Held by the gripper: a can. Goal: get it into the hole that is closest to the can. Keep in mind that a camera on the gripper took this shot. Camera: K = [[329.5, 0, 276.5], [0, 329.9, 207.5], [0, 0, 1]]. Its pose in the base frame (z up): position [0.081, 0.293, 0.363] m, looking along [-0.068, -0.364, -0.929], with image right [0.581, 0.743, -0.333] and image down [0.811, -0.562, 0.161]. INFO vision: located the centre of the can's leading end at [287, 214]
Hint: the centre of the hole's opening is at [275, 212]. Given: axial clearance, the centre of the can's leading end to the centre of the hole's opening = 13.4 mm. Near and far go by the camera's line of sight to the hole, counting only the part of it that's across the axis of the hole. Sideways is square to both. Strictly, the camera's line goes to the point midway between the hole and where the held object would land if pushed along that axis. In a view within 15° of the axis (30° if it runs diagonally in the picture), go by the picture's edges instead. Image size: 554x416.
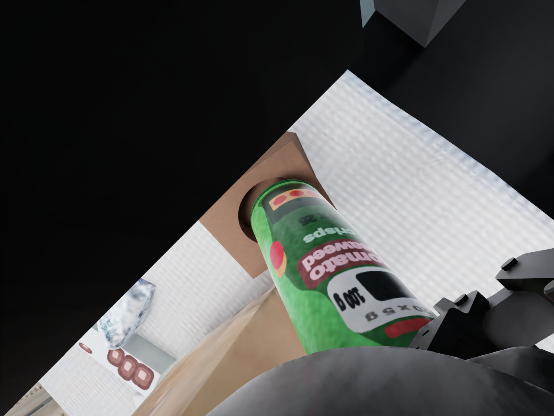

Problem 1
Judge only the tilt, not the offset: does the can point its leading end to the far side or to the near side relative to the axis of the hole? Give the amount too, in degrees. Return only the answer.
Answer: 0 deg
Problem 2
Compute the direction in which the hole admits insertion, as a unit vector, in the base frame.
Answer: [-0.53, -0.27, -0.80]
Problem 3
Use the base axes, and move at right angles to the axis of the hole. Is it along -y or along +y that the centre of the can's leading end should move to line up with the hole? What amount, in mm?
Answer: -y, 7.8 mm
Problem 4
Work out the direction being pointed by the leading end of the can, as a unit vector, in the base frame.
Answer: [-0.54, -0.27, -0.80]
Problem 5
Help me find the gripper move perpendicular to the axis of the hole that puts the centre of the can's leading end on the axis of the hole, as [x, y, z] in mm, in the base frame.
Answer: [-0.7, -7.8, 3.0]
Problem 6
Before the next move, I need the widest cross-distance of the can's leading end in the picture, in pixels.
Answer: 75 px
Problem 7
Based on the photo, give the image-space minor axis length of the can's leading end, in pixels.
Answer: 64 px
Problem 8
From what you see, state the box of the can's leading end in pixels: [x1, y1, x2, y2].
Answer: [250, 178, 322, 246]
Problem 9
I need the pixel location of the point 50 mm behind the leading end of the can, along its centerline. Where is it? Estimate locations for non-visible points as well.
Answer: [305, 242]
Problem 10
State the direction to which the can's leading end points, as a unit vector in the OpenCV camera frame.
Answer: [-0.25, -0.41, 0.88]
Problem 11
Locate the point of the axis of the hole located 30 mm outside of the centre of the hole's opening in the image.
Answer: [283, 227]
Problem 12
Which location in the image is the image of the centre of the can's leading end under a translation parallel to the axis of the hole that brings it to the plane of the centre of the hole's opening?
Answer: [283, 208]
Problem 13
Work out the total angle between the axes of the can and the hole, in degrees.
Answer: 1 deg
